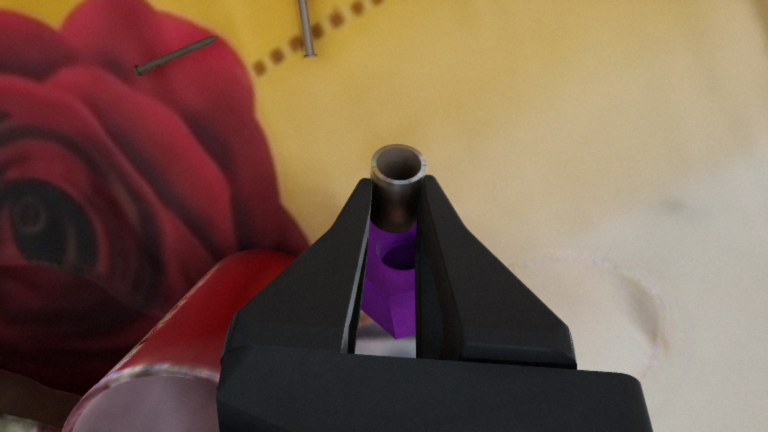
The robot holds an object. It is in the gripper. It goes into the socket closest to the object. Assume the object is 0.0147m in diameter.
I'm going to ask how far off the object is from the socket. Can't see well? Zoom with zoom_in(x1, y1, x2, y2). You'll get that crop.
zoom_in(330, 140, 500, 310)
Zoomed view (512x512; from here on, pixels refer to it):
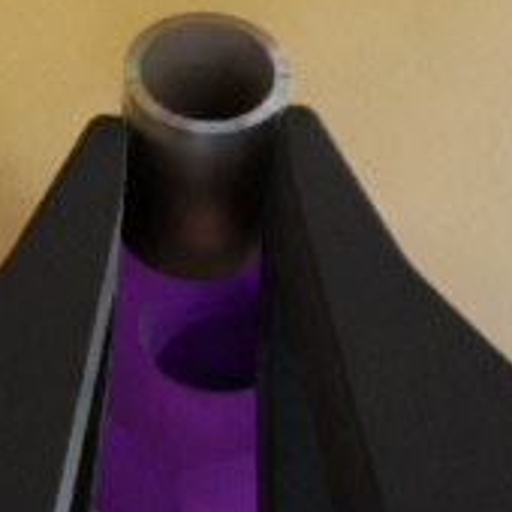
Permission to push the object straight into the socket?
No. Tilt the object's back end 8.7° left, pivoting on its leading end. Move the object 1.8 mm right. Then slide it straight in.
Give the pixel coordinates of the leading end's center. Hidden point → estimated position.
(193, 219)
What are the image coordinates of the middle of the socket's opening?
(226, 319)
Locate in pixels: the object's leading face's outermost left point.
(115, 222)
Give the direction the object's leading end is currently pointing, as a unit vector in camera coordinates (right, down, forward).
[-0.05, 0.64, 0.77]
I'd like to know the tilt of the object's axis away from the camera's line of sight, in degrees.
40.4
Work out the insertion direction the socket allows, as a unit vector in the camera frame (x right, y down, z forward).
[0.10, 0.62, 0.78]
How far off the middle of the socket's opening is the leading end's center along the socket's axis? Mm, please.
16.5 mm
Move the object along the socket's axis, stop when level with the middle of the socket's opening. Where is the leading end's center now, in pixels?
(208, 322)
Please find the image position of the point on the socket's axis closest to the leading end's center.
(212, 216)
